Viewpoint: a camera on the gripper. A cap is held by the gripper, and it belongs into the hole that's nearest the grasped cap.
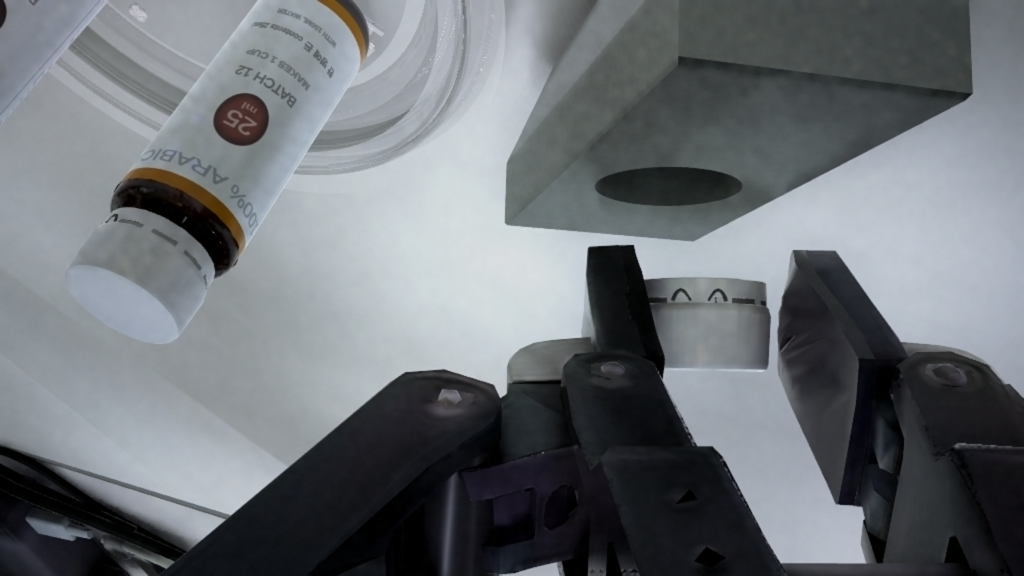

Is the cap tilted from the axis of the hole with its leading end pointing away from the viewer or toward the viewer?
Toward
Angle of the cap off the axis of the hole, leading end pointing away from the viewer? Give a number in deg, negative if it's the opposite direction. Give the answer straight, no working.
-6
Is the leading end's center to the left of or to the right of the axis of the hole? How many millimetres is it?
4.8 mm right
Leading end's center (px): [698, 282]
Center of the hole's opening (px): [667, 187]
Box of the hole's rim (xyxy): [594, 166, 742, 205]
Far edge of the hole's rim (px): [668, 205]
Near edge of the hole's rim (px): [666, 166]
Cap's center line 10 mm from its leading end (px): [697, 347]
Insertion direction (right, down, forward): [0.03, -0.98, 0.18]
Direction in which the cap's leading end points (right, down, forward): [0.02, -1.00, 0.07]
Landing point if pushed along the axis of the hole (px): [698, 186]
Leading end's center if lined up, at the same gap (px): [667, 283]
